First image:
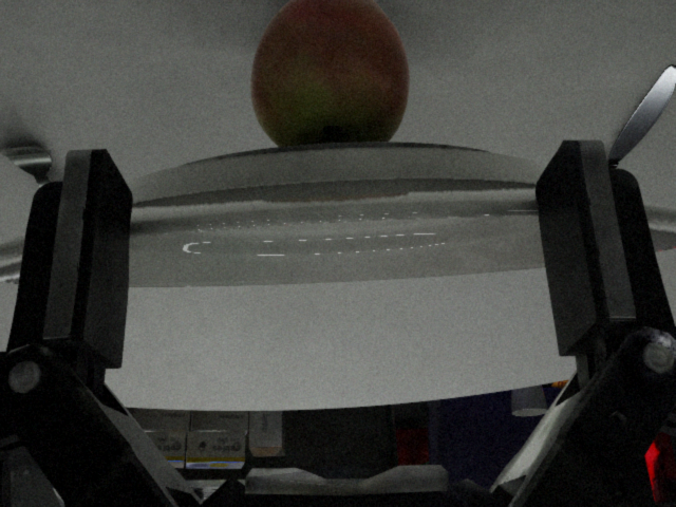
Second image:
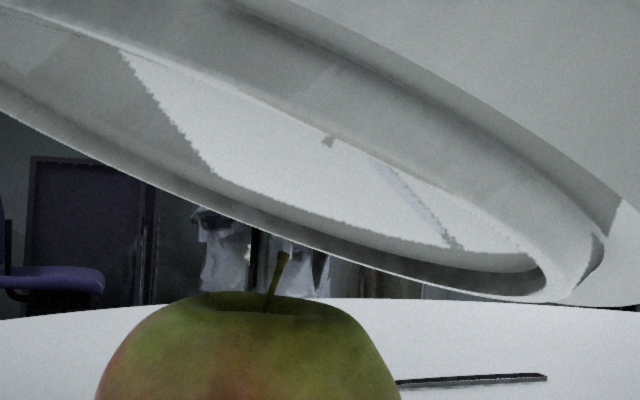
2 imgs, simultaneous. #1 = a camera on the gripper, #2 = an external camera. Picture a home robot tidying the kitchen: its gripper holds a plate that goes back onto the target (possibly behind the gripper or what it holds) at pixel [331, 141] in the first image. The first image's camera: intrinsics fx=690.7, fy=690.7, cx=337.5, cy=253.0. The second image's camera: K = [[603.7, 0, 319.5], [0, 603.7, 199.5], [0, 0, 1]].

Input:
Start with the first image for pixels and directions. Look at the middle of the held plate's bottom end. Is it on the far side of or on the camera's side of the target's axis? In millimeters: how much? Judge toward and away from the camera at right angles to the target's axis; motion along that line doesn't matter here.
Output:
camera's side, 7.4 mm
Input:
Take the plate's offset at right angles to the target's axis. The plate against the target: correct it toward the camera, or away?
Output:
away
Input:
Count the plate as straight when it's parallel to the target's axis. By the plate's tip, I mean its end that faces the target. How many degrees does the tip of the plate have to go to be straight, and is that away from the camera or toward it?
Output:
20°, away from the camera
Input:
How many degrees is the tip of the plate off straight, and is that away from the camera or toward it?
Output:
20°, toward the camera
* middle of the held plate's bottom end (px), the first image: (333, 187)
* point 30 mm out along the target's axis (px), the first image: (334, 205)
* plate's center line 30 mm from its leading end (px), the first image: (337, 264)
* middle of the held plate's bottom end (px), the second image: (232, 187)
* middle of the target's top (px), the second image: (258, 306)
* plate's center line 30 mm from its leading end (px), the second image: (283, 64)
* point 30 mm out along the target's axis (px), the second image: (265, 170)
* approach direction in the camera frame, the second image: [-0.05, 1.00, -0.04]
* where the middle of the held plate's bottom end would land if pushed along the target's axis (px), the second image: (224, 306)
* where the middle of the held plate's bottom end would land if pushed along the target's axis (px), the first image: (330, 131)
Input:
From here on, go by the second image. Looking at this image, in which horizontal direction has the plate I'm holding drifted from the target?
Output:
To the left.
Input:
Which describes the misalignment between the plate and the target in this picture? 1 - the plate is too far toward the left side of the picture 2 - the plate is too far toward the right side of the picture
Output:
1
